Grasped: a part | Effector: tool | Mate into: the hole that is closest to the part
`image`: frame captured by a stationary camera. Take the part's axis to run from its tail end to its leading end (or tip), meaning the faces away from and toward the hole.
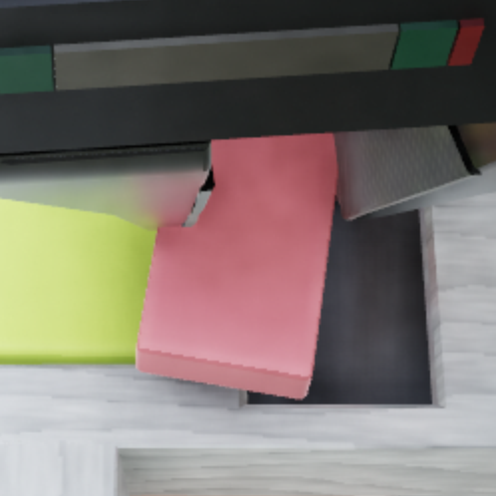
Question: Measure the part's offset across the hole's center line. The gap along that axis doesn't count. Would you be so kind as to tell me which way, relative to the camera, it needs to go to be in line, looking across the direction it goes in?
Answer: Away from the camera
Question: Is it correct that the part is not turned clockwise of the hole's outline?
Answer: No
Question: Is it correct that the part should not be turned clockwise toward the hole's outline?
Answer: Yes
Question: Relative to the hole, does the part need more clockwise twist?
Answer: No.
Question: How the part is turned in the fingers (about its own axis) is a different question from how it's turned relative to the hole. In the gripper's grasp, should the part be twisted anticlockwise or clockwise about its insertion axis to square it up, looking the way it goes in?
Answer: Anticlockwise
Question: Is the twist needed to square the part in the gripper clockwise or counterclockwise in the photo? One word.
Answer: counterclockwise
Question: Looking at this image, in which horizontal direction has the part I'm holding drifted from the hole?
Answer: To the left.
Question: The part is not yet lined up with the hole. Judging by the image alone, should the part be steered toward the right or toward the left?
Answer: Toward the right
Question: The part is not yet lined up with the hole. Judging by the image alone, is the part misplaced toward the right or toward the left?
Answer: Toward the left
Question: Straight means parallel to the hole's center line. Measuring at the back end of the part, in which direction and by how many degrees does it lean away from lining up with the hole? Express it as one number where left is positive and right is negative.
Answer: -5.2°
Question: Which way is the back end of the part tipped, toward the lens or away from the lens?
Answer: Toward the lens
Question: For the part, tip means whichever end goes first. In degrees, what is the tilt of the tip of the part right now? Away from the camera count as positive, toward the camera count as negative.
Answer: +1.9°
